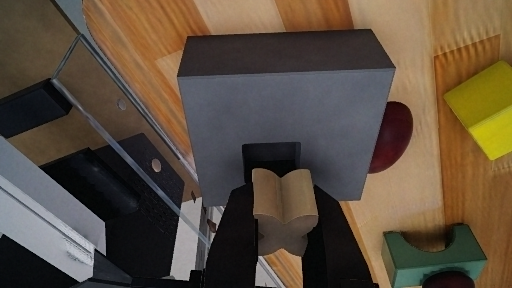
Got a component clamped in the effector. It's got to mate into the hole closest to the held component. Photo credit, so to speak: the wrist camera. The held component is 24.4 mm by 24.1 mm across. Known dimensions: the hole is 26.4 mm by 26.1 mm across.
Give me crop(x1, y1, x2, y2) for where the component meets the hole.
crop(200, 118, 370, 288)
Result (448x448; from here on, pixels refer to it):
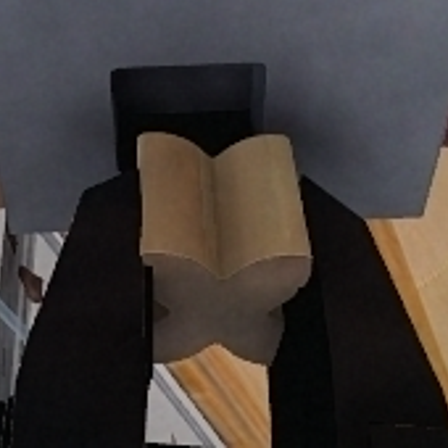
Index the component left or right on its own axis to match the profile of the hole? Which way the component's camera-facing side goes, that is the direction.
Left
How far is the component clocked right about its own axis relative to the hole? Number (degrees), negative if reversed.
3
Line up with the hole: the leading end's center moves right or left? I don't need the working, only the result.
Left
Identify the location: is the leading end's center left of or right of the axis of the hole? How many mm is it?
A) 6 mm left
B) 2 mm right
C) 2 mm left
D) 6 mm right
B
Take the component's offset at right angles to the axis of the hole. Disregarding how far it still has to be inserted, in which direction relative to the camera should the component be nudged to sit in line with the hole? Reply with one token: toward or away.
toward
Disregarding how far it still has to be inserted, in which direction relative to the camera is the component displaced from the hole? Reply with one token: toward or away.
away
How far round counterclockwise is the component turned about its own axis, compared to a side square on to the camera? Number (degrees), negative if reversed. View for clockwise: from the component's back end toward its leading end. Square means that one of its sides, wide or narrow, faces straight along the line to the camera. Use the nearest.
-7
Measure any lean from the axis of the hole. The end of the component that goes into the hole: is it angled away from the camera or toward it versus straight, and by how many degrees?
Away from the camera, 6°
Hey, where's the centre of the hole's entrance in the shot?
[188, 121]
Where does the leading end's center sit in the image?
[209, 189]
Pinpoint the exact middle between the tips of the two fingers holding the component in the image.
[212, 227]
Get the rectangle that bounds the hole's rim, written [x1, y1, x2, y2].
[109, 61, 267, 174]
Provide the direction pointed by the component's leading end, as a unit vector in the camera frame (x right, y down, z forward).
[0.00, -0.59, 0.81]
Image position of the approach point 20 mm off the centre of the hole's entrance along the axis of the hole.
[196, 211]
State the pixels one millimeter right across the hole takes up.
5.8
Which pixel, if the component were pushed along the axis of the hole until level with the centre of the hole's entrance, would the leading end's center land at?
[203, 129]
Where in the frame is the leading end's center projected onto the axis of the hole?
[193, 180]
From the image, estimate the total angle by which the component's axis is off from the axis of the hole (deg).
6
